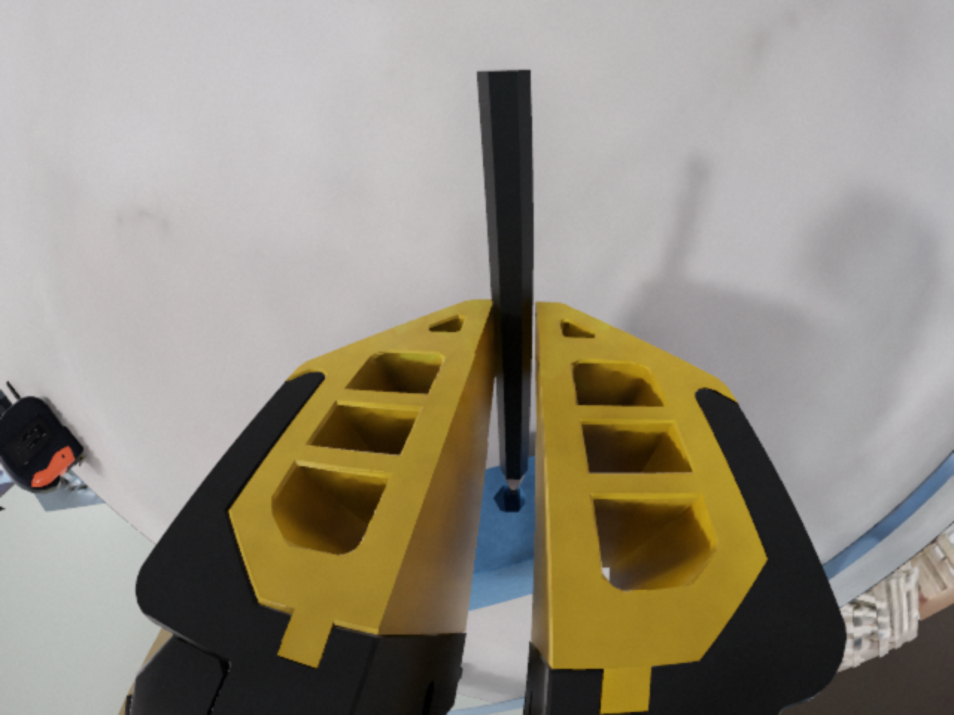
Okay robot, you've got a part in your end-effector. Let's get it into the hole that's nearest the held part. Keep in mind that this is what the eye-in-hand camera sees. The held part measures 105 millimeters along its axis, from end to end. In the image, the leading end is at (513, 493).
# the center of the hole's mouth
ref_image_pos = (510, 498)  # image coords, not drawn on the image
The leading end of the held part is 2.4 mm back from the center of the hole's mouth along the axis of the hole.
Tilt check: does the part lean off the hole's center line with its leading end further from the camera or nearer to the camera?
nearer
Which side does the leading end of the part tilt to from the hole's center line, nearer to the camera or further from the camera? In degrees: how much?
nearer, 4 degrees
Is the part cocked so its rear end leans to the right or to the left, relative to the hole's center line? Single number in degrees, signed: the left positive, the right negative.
-1
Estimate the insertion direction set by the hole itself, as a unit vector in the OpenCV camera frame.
[0.09, 0.71, 0.70]
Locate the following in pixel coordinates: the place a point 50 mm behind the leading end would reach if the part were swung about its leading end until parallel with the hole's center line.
(509, 378)
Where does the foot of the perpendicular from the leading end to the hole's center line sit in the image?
(510, 494)
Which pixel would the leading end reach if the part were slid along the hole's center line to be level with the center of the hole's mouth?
(513, 497)
